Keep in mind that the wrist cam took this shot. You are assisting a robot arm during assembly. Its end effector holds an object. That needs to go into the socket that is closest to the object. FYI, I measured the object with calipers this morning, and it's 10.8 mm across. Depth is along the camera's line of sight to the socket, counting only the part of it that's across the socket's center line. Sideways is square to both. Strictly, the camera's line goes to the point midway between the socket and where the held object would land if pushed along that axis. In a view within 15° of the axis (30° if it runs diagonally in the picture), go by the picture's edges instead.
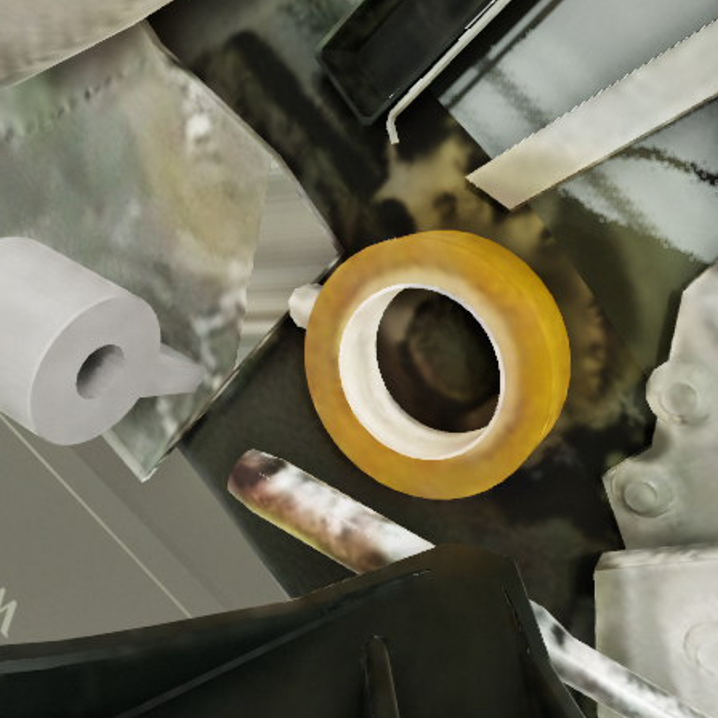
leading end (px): (243, 470)
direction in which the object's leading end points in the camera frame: [-0.85, -0.42, 0.31]
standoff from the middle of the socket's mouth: 35 mm
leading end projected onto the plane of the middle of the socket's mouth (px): (105, 386)
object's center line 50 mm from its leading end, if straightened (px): (480, 615)

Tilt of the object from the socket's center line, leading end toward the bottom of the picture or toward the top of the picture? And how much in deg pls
down, 1 degree

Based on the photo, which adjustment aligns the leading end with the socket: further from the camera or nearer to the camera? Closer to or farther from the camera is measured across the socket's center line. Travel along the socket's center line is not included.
nearer

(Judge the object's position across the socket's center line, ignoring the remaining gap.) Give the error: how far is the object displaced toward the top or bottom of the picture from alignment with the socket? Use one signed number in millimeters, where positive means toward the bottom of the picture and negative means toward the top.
+2 mm

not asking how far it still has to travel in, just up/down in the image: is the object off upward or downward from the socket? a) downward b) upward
a
